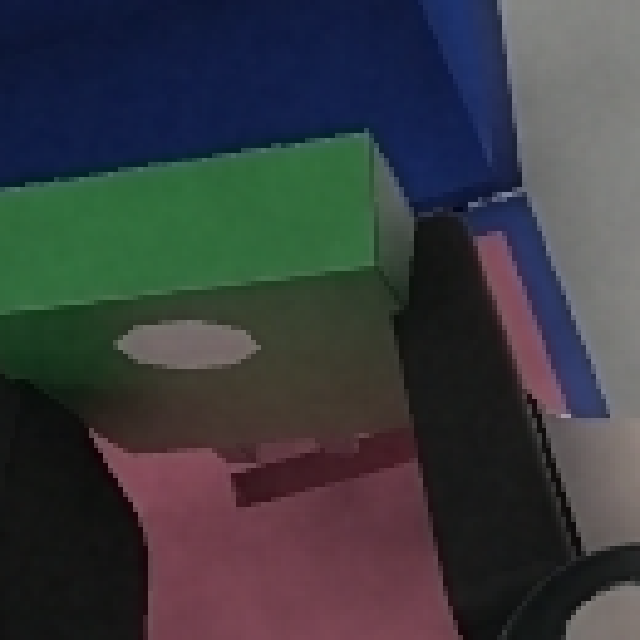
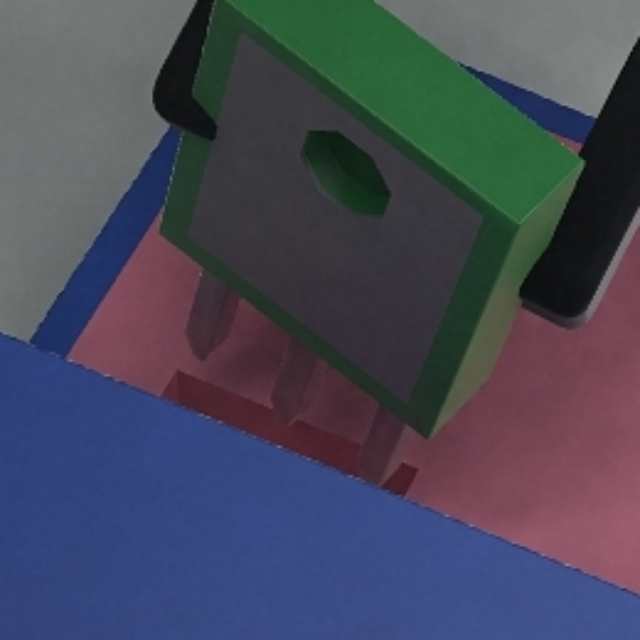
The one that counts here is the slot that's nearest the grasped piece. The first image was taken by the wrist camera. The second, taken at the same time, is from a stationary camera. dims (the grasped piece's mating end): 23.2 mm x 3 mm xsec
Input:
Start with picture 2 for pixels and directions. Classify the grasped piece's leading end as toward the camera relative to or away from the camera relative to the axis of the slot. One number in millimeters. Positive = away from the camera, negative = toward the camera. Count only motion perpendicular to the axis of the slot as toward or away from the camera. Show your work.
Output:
Picture 2: lower end at (285, 420), slot at (287, 436)
Picture 1: lower end at (351, 448), slot at (352, 459)
Let g be the gap along the axis, d the offset away from picture 2's camera, and s the offset to the right in picture 2
s ≈ -0.3 mm
In picture 2 it looks 1.5 mm out along the axis: 0.49 g + 0.87 d = 1.5
In picture 1 it looks 1.0 mm out along the axis: 0.38 g - 0.87 d - 0.32 s = 1.0
Solving: g = 2.8 mm, d = 0.2 mm
Final answer: 0.2
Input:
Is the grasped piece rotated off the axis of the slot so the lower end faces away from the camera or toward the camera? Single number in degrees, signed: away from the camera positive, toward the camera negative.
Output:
-1
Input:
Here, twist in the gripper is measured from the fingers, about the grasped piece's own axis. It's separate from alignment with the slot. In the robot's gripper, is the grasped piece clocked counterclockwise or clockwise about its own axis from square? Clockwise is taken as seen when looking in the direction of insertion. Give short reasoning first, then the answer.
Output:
Across its lower end, its midline runs from (193, 349) to (376, 490)
Square in the fingers, that would run from (179, 366) to (390, 472)
So it's rolled about 13° clockwise
Final answer: clockwise
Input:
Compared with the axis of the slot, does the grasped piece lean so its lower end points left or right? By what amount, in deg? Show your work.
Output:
Lower end at (285, 420)
50 mm back along its center line: (392, 106)
If it were straight, that would be at (290, 106)
The difference has a component of 102.7 px right
At about 13.0 px/mm, that's 102.7 / 13.0 = 7.9 mm
Its rear end leans asin(7.9 / 50) = 9° that way, so its lower end points left
Final answer: left, 9°
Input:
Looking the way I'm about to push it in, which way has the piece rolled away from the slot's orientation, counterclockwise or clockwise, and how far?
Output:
Clockwise, 13°.
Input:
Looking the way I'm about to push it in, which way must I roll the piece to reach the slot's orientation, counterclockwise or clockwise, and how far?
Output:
Counterclockwise, 13°.
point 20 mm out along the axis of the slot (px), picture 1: (321, 377)
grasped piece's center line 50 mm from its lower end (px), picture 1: (161, 255)
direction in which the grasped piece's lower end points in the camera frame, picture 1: [0.28, 0.45, 0.85]
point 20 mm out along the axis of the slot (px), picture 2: (289, 325)
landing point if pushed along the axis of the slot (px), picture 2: (284, 434)
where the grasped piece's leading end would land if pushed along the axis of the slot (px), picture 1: (355, 458)
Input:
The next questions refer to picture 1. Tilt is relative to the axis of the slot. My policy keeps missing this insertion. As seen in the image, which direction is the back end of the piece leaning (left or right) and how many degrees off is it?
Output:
Left, 8 degrees
